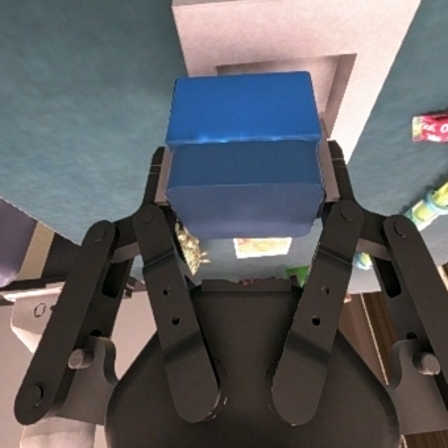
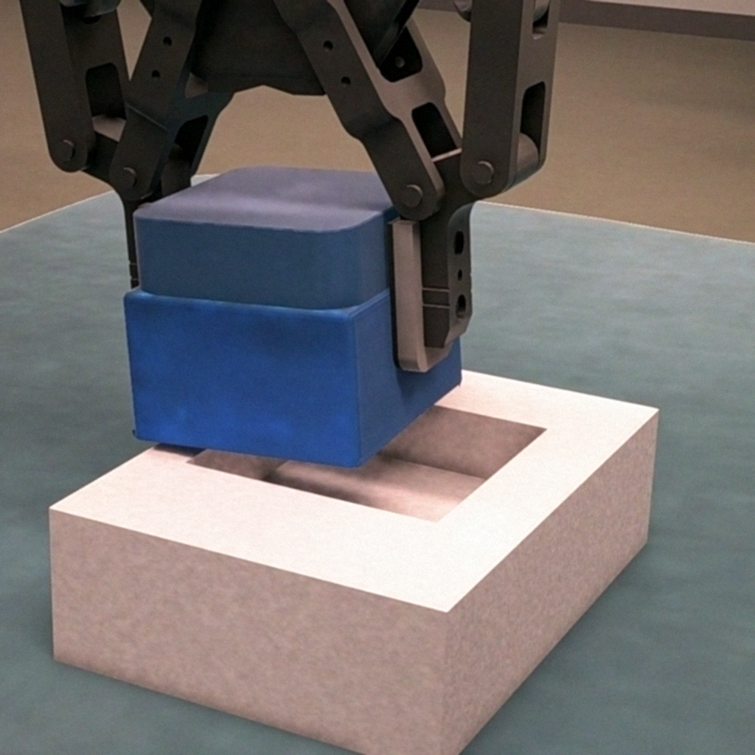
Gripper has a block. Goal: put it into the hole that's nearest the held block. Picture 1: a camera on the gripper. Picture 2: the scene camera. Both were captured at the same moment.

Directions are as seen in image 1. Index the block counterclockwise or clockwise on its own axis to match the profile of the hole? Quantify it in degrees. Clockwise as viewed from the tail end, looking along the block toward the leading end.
1° clockwise

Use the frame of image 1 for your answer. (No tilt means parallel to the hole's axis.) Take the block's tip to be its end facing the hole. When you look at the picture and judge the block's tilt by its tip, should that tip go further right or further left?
The tip should go further left.

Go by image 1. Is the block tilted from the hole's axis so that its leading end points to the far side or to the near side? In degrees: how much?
0°
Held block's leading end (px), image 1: [245, 117]
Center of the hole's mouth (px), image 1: [281, 108]
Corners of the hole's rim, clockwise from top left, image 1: [213, 65], [357, 52], [329, 139], [226, 148]
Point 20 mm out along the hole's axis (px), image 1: [287, 136]
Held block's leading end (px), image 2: [302, 411]
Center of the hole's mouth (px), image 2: [372, 445]
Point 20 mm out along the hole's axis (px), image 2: [374, 370]
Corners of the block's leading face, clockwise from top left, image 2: [132, 439], [255, 363], [462, 386], [358, 469]
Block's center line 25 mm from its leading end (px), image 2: [296, 318]
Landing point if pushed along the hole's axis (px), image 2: [302, 428]
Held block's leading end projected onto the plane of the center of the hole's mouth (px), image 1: [244, 111]
